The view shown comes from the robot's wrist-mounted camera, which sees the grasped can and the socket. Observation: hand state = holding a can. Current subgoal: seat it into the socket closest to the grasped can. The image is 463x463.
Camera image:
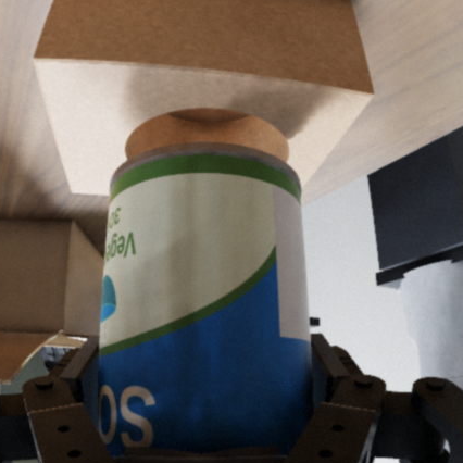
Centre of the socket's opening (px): (207, 156)
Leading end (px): (205, 192)
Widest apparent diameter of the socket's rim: 165 px
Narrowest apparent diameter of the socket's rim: 83 px
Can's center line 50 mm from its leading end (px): (205, 338)
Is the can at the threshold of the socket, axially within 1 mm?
No
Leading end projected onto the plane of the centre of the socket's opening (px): (206, 132)
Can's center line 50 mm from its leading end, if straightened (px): (203, 338)
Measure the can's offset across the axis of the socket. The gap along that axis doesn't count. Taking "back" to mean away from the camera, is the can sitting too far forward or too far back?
too far forward
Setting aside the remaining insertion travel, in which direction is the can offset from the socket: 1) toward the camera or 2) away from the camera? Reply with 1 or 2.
1
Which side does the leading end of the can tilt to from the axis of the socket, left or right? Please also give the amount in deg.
Left, 0.6°
